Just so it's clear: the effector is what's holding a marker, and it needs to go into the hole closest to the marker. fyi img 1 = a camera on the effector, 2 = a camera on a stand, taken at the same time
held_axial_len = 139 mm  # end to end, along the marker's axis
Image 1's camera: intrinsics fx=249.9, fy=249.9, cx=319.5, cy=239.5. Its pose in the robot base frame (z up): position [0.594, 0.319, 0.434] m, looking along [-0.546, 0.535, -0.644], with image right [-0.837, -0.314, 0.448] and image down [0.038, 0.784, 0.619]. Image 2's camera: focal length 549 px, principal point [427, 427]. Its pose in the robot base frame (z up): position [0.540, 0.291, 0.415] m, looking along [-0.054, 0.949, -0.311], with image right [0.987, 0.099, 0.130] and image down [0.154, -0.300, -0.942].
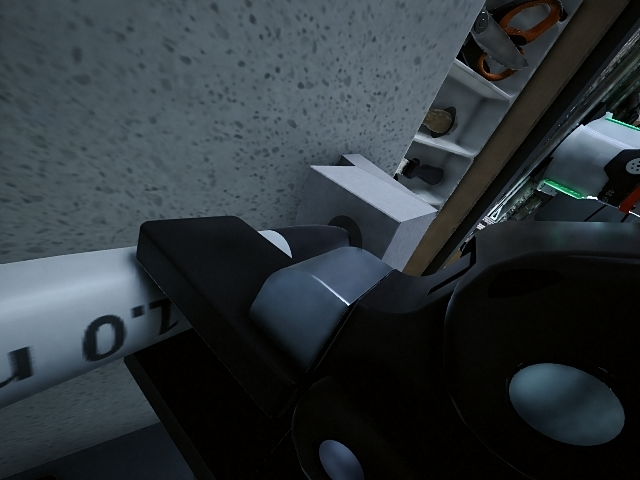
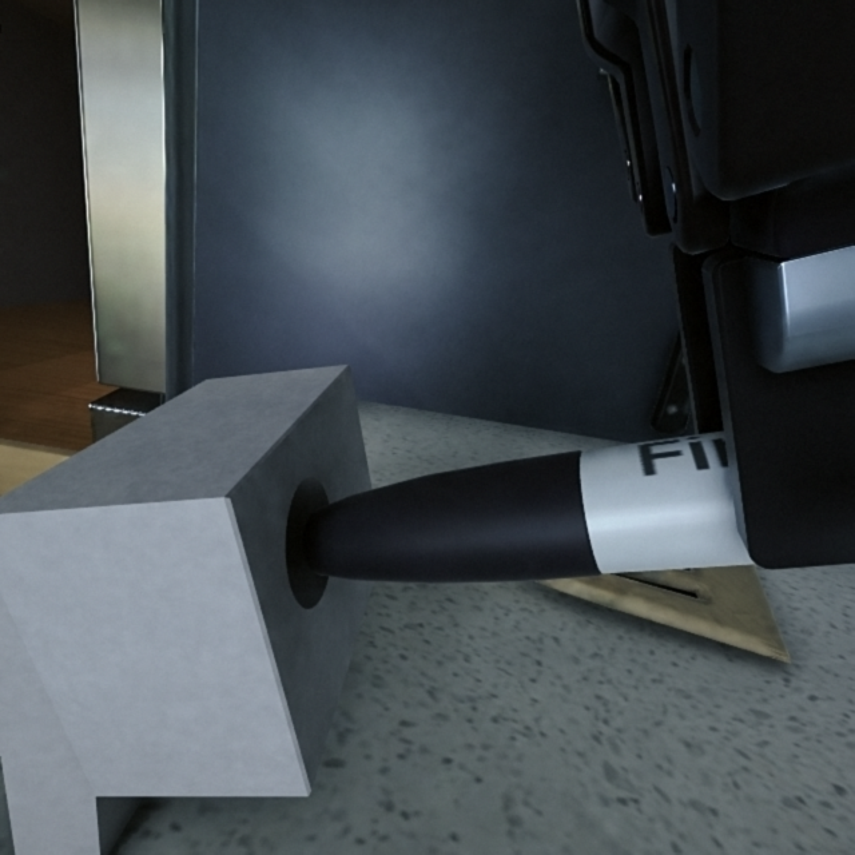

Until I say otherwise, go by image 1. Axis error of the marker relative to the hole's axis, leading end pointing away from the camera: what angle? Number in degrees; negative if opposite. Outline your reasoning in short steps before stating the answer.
If it were straight, the marker would be seen about 42° from end-on
It's seen about 28° from end-on
Its tail end leans 42 - 28 = 14° nearer to the camera, so its leading end points further from the camera
Answer: +14

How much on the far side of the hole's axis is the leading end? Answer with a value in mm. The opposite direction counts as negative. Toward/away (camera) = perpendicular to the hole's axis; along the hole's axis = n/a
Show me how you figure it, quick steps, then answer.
Image 1: leading end at [339, 241], hole at [342, 241]
Image 2: leading end at [321, 541], hole at [312, 540]
Let g be the gap along the axis, d the offset away from image 1's camera, and s the offset downward in image 1
s ≈ -0.3 mm
In image 1 it looks 1.1 mm out along the axis: 0.66 g + 0.75 d = 1.1
In image 2 it looks 1.7 mm out along the axis: 0.94 g + 0.33 d + 0.07 s = 1.7
Solving: g = 1.9 mm, d = -0.2 mm
Answer: -0.2

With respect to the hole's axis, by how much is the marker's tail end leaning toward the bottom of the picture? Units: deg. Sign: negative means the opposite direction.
0
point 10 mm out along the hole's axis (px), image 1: [328, 245]
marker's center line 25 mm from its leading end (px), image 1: [312, 249]
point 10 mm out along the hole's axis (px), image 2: [361, 537]
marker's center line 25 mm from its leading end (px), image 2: [440, 527]
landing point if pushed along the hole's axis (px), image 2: [311, 541]
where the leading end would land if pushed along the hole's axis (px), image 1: [342, 240]

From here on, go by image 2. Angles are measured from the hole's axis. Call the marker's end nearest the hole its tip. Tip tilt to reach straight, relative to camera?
14° toward the camera.

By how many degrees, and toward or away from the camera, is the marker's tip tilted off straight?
14 degrees, away from the camera.
